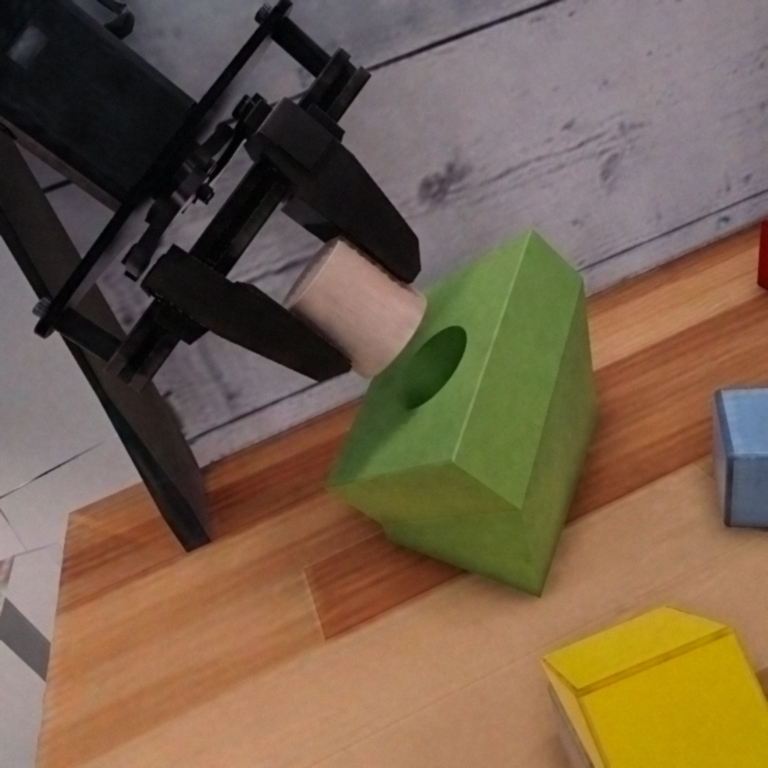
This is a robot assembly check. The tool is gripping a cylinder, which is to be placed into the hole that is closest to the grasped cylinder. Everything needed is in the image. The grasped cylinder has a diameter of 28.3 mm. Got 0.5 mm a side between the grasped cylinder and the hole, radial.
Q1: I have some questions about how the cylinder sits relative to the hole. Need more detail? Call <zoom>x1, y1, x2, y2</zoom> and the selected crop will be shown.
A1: <zoom>280, 190, 580, 490</zoom>
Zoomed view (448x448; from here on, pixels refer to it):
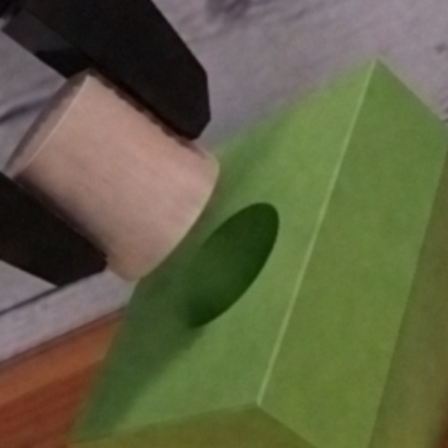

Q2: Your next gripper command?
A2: Swing the cylinder's rear end 4 degrees toward the camera, pivoting on its leading end. Shift the cylinder 2 mm away from the camera. Then slide it straight in.
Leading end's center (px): (170, 220)
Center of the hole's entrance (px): (224, 264)
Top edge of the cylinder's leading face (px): (216, 159)
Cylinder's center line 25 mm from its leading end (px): (62, 138)
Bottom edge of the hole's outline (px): (177, 323)
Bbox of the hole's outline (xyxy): [173, 202, 278, 328]
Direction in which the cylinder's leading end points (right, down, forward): [0.77, 0.56, 0.31]
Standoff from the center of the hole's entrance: 15 mm
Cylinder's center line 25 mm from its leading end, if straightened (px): (64, 138)
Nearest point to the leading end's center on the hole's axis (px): (165, 219)
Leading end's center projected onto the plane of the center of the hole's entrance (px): (228, 265)
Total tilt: 4 degrees
